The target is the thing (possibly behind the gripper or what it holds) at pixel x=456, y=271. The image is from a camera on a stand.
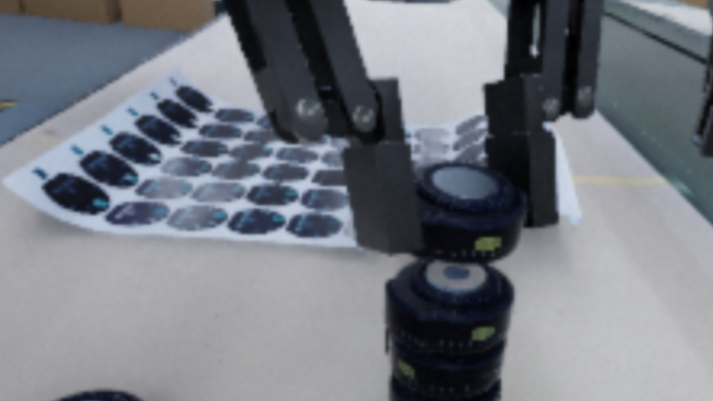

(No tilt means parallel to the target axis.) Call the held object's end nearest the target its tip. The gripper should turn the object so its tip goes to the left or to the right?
So the tip goes to the right.

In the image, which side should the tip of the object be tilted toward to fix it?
Right

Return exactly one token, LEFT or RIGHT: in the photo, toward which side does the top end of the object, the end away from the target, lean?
RIGHT

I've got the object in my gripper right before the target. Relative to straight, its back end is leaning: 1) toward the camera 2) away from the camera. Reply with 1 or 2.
1

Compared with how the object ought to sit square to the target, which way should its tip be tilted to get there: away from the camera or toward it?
Toward it

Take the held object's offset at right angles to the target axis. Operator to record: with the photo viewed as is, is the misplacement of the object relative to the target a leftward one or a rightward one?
Leftward

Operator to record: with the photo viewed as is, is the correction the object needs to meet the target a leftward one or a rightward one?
Rightward
